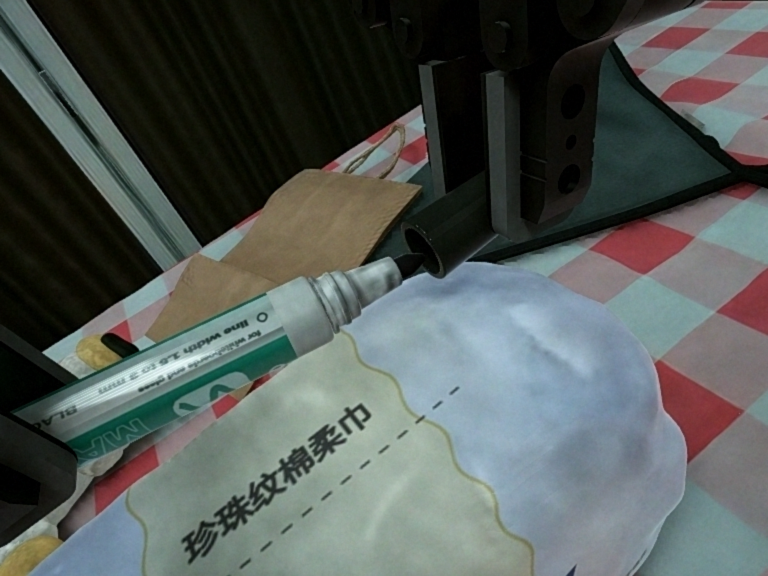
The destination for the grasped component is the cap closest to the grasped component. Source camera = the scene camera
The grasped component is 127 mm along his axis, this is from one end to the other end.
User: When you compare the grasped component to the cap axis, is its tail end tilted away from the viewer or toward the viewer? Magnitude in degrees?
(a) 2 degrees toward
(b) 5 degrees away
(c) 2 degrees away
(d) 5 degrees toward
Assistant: c
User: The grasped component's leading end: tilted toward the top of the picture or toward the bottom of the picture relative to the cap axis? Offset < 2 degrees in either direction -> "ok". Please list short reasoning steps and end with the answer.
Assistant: Leading end at [424, 256]
50 mm back along its center line: [218, 356]
If it were straight, that would be at [238, 391]
The difference has a component of 40.4 px toward the top of the picture
At about 4.8 px/mm, that's 40.4 / 4.8 = 8.4 mm
Its tail end leans asin(8.4 / 50) = 10° that way, so its leading end points toward the bottom of the picture
So: Down
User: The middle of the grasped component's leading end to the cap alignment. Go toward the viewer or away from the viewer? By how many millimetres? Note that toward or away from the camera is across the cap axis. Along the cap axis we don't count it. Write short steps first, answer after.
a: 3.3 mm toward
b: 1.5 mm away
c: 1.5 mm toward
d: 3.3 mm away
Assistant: Leading end at [424, 256], cap at [422, 251]
Gap along the axis ≈ 1.5 mm
Pushed straight in, it lands at [429, 253]
Its miss has a component of 4.7 px toward the viewer
Scale that way ≈ 1.44 px/mm
Offset = 4.7 / 1.44 = 3.3 mm
So: d
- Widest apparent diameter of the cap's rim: 54 px
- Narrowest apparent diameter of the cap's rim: 18 px
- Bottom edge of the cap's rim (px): [437, 273]
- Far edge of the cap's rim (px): [415, 256]
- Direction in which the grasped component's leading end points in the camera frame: [0.88, -0.43, 0.20]
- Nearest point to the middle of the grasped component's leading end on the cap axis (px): [417, 254]
